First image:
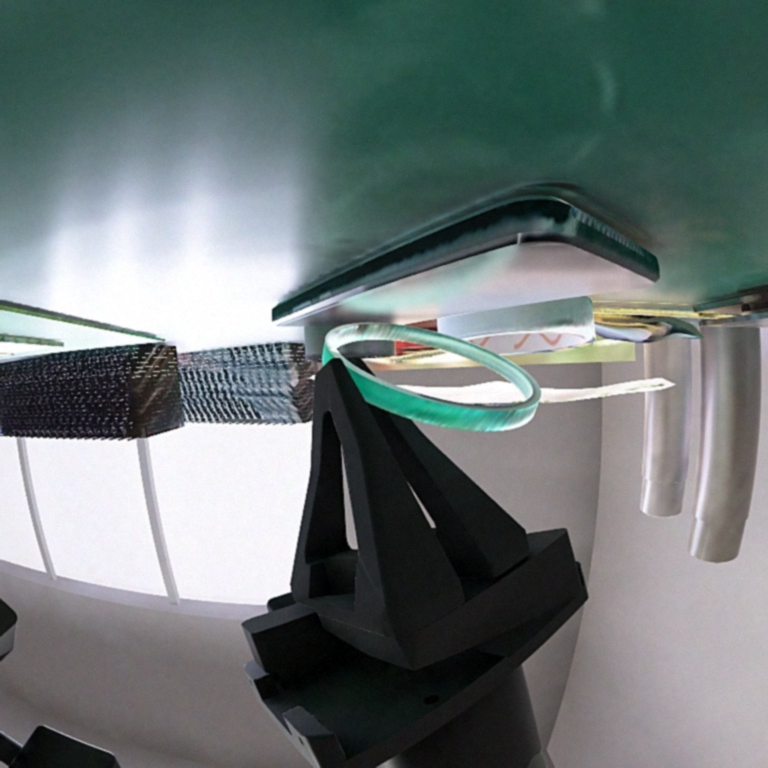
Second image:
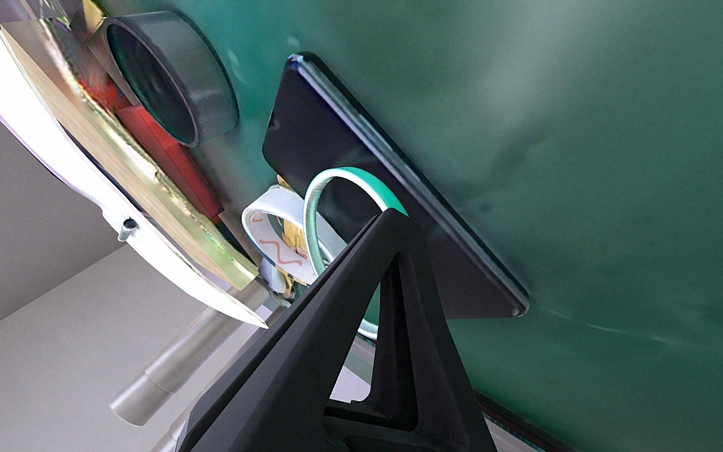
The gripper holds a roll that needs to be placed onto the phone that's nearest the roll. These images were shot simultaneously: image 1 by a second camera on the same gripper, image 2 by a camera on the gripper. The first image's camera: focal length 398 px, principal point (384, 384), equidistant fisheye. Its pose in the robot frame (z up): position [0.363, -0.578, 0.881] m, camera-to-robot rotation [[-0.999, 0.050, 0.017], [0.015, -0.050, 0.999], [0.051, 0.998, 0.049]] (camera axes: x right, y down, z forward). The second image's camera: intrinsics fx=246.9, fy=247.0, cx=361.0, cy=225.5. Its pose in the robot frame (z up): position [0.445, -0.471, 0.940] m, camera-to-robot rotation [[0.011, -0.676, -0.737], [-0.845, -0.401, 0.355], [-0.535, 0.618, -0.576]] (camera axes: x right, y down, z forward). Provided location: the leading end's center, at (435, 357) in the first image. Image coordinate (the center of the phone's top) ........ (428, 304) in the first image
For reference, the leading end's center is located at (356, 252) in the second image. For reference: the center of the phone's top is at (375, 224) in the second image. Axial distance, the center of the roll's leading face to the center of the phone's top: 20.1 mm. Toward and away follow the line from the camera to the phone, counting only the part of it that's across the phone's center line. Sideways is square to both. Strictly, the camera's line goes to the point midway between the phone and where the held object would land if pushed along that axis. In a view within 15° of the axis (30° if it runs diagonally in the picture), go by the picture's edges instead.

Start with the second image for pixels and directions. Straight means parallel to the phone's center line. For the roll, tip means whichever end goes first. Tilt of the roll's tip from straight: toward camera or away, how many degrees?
Away, 7.0°

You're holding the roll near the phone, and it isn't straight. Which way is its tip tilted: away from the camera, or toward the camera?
away

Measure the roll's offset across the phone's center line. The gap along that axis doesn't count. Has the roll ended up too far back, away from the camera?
Yes

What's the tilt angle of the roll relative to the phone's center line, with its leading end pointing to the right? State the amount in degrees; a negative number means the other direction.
+23.8

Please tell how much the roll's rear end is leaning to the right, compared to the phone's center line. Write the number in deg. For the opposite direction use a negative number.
-23.8
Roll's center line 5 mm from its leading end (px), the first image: (432, 369)
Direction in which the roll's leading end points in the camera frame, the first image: [0.21, -0.90, -0.38]
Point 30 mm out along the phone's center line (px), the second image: (343, 263)
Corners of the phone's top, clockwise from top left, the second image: (288, 43), (536, 318), (422, 321), (258, 155)
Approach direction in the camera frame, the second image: [0.54, -0.62, 0.58]
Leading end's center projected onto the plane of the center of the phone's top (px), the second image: (376, 226)
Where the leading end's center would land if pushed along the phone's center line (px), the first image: (432, 304)
